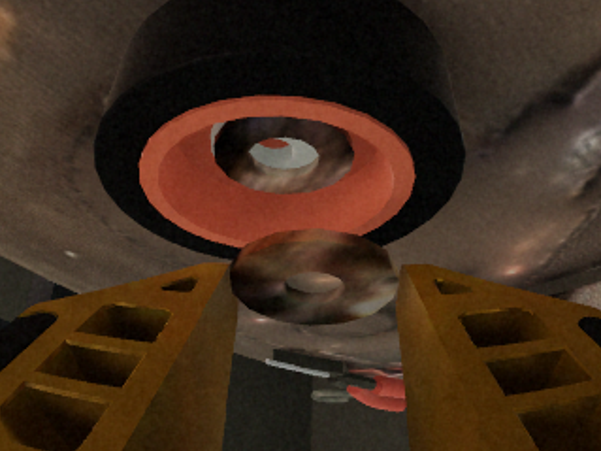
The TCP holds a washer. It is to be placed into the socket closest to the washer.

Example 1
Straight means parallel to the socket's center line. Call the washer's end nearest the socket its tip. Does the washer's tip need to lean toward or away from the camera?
It needs to lean toward the camera.
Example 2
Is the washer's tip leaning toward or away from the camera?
It's leaning away from the camera.
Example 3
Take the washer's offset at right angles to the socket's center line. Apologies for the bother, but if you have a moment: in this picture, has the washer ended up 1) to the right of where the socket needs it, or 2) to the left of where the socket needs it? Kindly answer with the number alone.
1
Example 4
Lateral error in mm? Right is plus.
7.7 mm
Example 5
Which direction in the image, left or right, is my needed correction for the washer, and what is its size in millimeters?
Left, 7.7 mm
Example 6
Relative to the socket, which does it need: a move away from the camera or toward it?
toward
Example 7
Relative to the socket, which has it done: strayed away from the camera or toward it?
away
